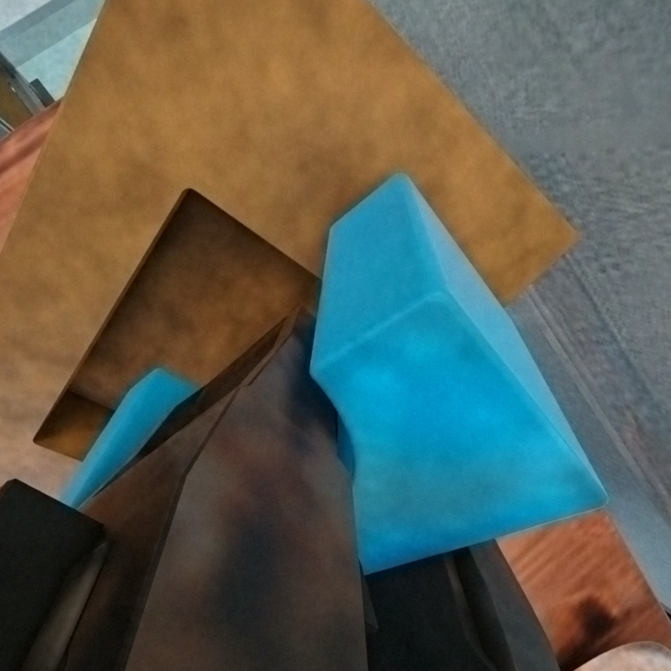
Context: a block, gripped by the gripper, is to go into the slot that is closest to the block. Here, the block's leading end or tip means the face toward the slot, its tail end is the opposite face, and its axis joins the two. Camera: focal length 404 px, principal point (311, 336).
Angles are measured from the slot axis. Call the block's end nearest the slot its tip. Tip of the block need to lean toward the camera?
No
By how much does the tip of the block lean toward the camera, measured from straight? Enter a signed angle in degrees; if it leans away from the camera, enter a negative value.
7°
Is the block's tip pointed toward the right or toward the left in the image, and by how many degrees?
Toward the right, 9°
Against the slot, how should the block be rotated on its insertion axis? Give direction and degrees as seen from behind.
Anticlockwise 10°
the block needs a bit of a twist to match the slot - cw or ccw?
ccw
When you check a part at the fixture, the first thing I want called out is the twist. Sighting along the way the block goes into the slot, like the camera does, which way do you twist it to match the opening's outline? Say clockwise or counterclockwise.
counterclockwise
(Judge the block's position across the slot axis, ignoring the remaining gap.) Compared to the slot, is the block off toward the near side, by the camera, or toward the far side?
Toward the near side, 12.1 mm.
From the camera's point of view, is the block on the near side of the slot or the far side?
The near side.
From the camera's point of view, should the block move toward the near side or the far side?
Toward the far side.
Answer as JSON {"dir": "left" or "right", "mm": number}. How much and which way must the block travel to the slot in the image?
{"dir": "left", "mm": 21.1}
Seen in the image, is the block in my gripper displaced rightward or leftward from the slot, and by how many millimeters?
Rightward, 21.1 mm
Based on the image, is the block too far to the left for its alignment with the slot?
No
